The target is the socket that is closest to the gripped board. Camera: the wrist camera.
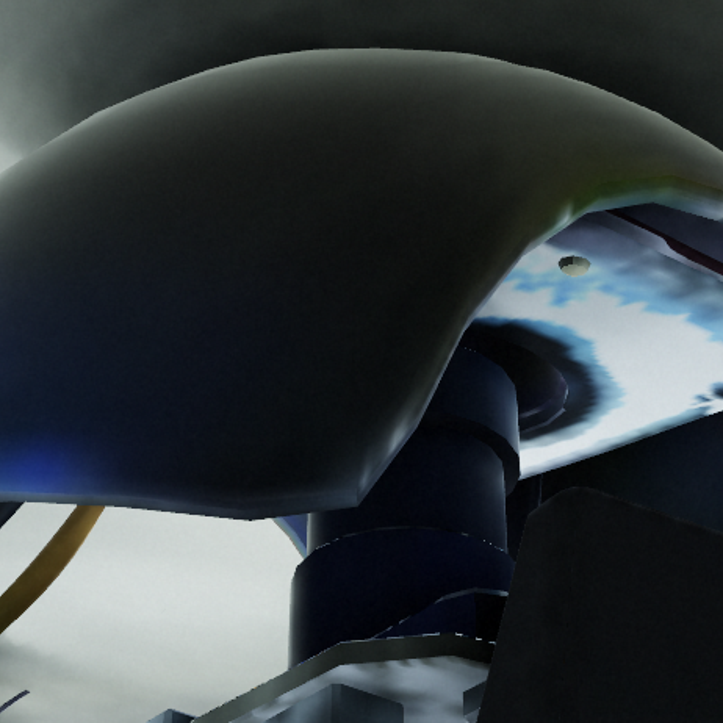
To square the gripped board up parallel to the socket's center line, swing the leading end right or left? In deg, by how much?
Right, 6°
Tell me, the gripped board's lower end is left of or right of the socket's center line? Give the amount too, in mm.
0 mm
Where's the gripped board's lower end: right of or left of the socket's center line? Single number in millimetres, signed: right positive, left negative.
0
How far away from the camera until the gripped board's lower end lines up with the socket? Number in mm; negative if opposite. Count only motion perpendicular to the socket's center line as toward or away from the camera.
6
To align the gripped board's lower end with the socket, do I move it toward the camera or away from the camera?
Away
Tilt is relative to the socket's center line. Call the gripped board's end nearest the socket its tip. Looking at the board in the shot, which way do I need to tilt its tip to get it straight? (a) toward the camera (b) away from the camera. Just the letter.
a
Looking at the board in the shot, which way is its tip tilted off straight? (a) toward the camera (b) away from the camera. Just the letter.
b
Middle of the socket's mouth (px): (412, 384)
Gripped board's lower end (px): (406, 396)
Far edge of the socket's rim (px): (405, 439)
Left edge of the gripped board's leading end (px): (295, 393)
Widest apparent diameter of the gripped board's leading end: 219 px
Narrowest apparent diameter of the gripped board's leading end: 121 px
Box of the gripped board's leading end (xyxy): [296, 333, 515, 454]
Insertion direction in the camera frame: [0.11, -0.88, 0.46]
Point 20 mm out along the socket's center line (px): (382, 642)
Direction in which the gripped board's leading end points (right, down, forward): [-0.01, -0.78, 0.63]
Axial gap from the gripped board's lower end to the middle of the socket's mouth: 3 mm
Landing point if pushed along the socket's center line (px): (411, 355)
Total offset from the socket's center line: 6 mm
